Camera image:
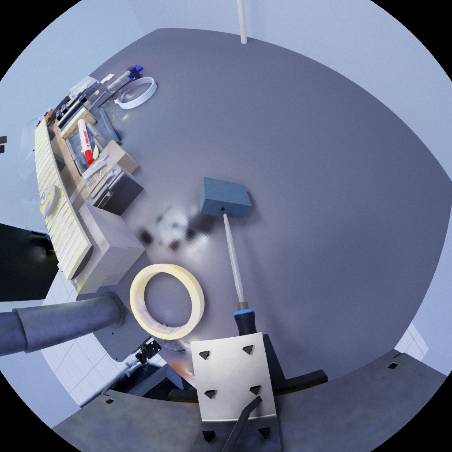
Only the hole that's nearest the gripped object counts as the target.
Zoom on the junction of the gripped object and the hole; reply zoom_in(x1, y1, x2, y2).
zoom_in(170, 170, 270, 270)
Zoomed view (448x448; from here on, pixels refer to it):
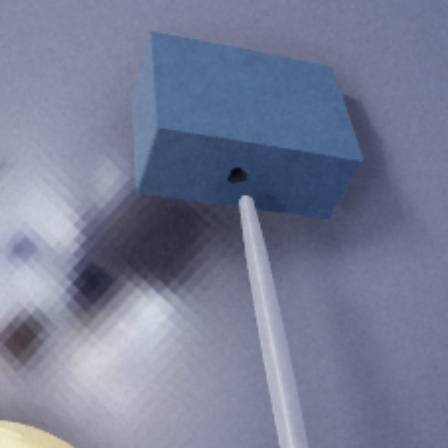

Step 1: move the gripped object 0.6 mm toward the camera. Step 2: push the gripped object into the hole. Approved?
No. That move goes the wrong way. Tilt the gripped object's back end 11 deg toward the camera, pivoting on its leading end. Move the gripped object 0.6 mm away from the camera. Then push it straight in.

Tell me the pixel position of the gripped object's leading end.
(245, 199)

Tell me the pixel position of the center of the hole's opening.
(239, 176)

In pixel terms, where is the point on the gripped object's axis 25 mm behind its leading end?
(263, 291)

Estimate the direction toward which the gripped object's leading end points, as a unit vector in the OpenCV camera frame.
[-0.17, -0.86, 0.48]

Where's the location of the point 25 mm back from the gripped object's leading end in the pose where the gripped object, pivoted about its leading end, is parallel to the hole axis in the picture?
(259, 280)

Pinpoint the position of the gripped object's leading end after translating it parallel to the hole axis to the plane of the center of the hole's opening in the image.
(240, 174)

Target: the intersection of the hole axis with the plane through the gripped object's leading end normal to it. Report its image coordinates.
(243, 201)
